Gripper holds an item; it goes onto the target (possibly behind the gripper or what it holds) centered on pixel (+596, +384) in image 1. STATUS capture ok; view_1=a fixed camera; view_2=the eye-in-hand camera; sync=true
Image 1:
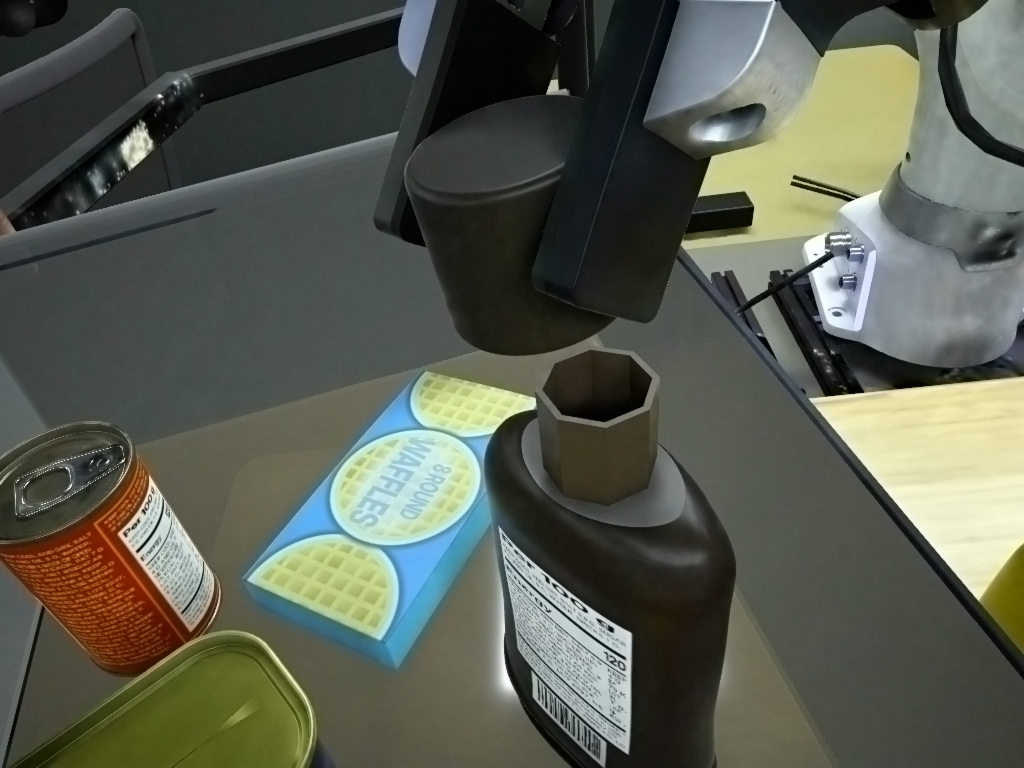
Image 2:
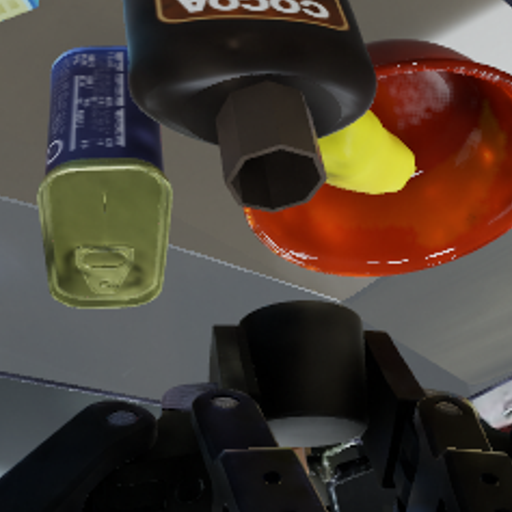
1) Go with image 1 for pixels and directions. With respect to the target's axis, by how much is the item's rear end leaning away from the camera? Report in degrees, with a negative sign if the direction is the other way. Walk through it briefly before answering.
Leading end at x=542, y=294
20 mm back along its center line: x=512, y=183
If it were straight, that would be at x=532, y=179
The difference has a component of 1.3 px toward the camera
At about 3.22 px/mm, that's 1.3 / 3.22 = 0.4 mm
Its rear end leans asin(0.4 / 20) = 1° that way, so its leading end points away from the camera
=> -1
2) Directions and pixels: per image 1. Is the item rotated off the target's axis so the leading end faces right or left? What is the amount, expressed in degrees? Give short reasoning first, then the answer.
Leading end at x=542, y=294
20 mm back along its center line: x=512, y=183
If it were straight, that would be at x=532, y=179
The difference has a component of 20.0 px left
At about 6.95 px/mm, that's 20.0 / 6.95 = 2.9 mm
Its rear end leans asin(2.9 / 20) = 8° that way, so its leading end points right
=> 8 degrees right
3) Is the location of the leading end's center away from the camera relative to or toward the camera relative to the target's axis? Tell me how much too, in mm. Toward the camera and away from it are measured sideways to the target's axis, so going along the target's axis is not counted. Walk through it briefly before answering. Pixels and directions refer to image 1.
Image 1: leading end at x=542, y=294, target at x=596, y=384
Image 2: leading end at x=299, y=326, target at x=276, y=180
Let g be the gap along the axis, d the offset away from image 1's camera, and s the offset to the right in image 1
s ≈ -8.6 mm
In image 1 it looks 14.8 mm out along the axis: 0.74 g + 0.67 d + 0.03 s = 14.8
In image 2 it looks 35.0 mm out along the axis: 0.76 g - 0.57 d - 0.32 s = 35.0
Solving: g = 32.4 mm, d = -13.3 mm
=> 13.3 mm toward
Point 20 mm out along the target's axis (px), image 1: x=593, y=303
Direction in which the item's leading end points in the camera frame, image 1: [0.25, 0.71, 0.66]
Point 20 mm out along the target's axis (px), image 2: x=288, y=246
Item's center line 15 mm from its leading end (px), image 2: x=302, y=385
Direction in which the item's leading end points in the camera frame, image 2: [0.01, -0.96, 0.28]
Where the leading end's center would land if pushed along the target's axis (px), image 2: x=280, y=220
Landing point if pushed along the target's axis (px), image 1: x=556, y=434
